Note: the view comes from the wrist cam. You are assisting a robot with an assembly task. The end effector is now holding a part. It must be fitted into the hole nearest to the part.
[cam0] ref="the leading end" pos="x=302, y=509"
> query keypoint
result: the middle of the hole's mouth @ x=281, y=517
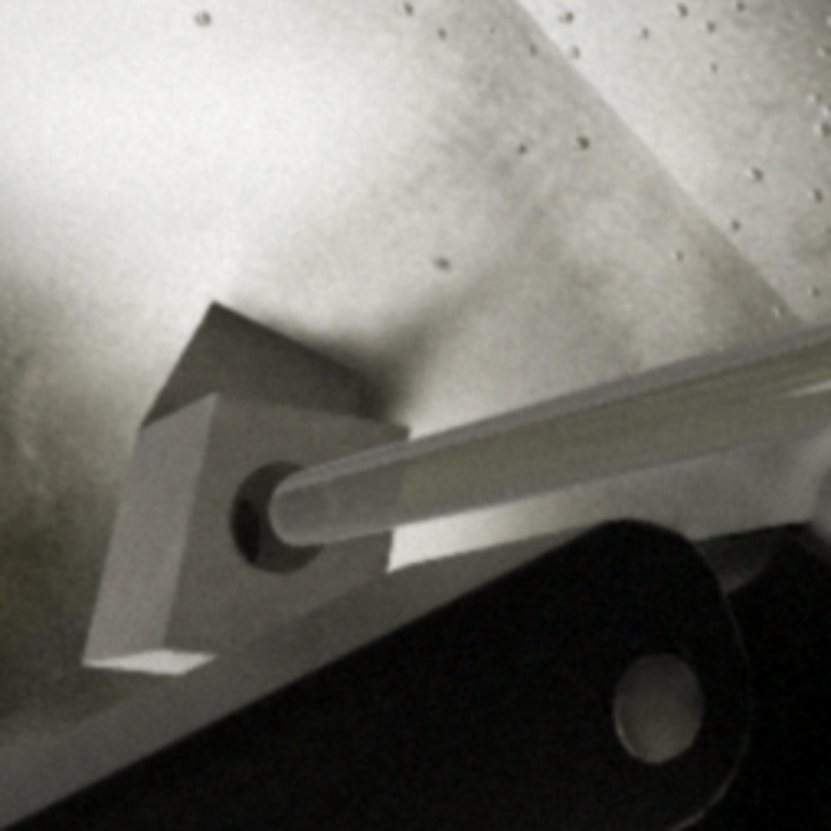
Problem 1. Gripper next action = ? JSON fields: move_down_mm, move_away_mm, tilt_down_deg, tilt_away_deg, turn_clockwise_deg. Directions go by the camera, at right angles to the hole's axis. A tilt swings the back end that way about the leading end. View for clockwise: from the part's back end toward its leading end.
{"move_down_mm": 0.2, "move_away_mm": -1.8, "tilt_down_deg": -1, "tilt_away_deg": 0, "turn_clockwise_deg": 0}

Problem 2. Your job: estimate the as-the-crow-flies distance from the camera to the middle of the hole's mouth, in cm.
29.5 cm

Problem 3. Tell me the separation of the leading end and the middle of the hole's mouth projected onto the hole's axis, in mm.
4.0

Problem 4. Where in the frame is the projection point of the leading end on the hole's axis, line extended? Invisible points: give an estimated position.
x=290, y=514

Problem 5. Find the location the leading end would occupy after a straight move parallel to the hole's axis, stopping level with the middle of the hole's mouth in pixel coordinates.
x=292, y=512

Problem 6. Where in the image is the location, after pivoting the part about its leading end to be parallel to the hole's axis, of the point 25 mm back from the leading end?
x=366, y=489

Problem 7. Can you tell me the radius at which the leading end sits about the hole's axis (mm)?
1.8
